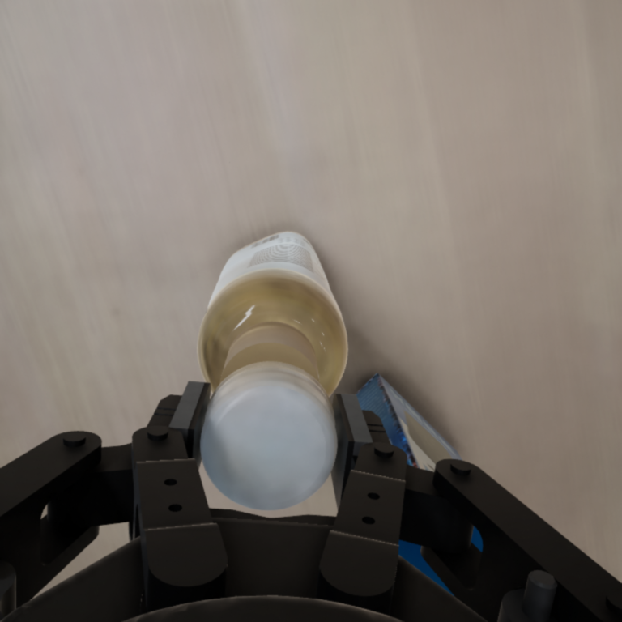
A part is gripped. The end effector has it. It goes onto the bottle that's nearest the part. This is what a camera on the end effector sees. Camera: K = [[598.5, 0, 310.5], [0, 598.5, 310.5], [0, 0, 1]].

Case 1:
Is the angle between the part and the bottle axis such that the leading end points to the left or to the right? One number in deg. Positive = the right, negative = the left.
0
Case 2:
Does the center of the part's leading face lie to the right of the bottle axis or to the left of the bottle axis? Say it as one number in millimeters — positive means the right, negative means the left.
1
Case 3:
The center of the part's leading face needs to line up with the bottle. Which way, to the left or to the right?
Left
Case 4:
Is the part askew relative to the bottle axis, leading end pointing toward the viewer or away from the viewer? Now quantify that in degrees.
5° away
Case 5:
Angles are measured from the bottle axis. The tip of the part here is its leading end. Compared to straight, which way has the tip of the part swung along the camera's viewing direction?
Away from the camera
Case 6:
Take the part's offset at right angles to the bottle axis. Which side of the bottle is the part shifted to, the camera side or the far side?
The far side, 3 mm.
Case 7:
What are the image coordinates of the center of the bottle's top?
[269, 390]
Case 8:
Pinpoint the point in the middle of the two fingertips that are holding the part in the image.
[269, 422]
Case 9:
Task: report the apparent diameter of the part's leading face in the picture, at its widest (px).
130
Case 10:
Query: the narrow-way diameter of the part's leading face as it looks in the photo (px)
122
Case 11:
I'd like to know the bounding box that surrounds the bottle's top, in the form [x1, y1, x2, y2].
[219, 342, 320, 436]
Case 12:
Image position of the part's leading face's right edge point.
[334, 427]
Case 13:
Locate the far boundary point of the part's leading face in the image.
[265, 484]
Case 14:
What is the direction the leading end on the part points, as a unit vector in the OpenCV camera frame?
[-0.05, -0.17, 0.98]
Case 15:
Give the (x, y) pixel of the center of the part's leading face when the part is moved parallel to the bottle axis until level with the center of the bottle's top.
[271, 399]
